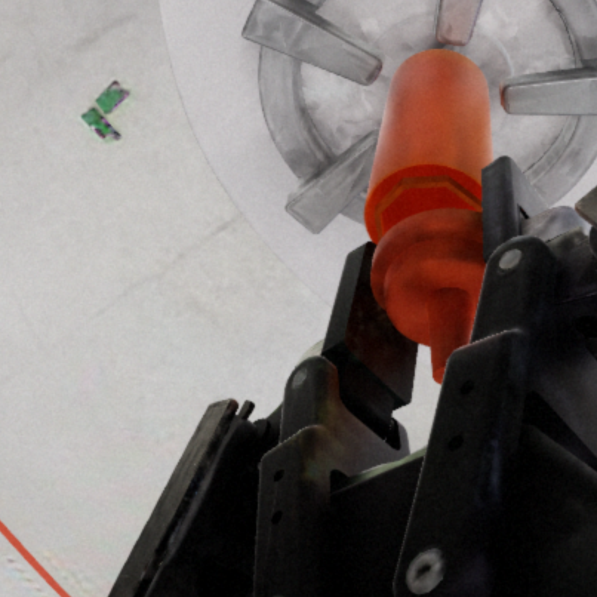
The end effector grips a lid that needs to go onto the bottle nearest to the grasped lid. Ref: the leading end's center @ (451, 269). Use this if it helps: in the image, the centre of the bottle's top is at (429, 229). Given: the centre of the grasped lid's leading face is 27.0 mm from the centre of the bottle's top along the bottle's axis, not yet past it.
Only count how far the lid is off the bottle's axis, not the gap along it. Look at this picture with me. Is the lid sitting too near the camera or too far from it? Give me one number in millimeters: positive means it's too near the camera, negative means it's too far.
+7.5 mm

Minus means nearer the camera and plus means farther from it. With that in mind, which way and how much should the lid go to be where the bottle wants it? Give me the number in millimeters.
+7.5 mm

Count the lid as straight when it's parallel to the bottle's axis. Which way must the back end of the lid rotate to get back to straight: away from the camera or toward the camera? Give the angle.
Toward the camera, 4°

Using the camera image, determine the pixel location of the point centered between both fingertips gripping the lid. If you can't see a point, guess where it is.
(448, 232)

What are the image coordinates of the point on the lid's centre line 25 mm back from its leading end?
(449, 351)

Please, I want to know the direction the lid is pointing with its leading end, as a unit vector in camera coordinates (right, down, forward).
[0.06, -0.65, 0.76]

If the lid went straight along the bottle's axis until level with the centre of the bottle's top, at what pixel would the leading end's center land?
(452, 205)

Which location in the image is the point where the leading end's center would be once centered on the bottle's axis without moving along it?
(425, 294)

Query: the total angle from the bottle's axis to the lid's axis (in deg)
4 degrees
